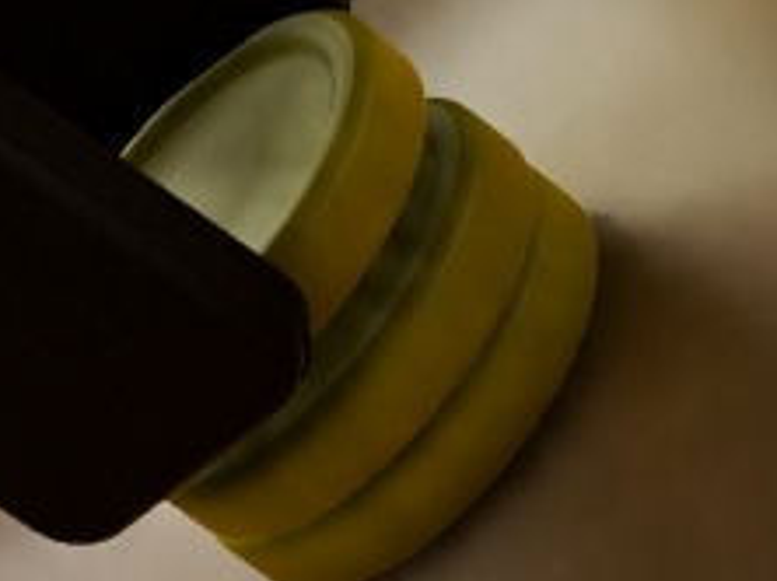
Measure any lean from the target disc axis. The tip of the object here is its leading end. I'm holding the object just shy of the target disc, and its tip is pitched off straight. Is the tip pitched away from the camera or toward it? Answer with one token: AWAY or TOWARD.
AWAY
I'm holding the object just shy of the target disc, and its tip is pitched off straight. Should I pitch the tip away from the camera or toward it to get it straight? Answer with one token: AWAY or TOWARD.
TOWARD
